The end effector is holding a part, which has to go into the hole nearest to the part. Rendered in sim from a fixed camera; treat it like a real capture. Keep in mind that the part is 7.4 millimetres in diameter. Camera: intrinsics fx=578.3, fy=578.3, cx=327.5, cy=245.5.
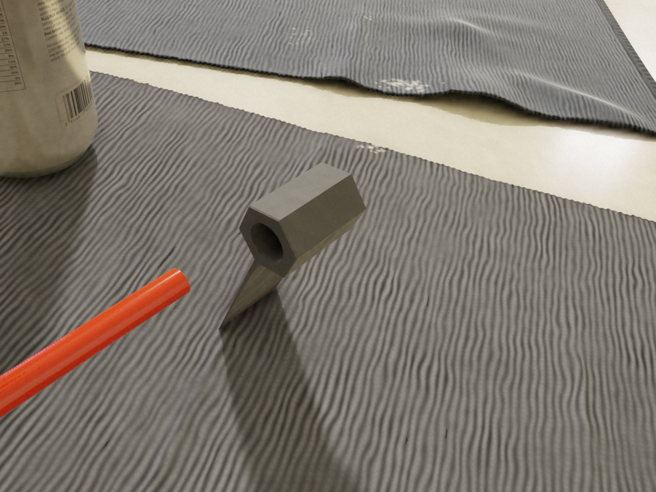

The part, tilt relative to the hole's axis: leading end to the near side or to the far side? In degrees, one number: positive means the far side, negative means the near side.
1
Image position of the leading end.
x=181, y=280
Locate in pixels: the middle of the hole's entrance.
x=266, y=242
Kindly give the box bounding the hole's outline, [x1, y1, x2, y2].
[250, 222, 282, 262]
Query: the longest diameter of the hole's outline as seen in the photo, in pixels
45 px
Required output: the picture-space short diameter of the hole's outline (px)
24 px
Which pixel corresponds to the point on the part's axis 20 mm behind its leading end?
x=114, y=323
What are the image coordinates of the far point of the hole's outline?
x=256, y=249
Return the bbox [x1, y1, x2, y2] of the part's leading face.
[171, 267, 190, 292]
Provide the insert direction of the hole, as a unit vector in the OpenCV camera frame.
[0.65, -0.48, 0.60]
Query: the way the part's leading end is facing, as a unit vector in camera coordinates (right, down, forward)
[0.64, -0.47, 0.61]
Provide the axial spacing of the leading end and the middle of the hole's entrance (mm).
26.9 mm
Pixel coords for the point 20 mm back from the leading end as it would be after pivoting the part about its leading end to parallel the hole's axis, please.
x=113, y=323
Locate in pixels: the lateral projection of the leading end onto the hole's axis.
x=192, y=292
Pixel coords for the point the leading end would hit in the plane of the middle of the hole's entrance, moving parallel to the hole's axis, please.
x=256, y=231
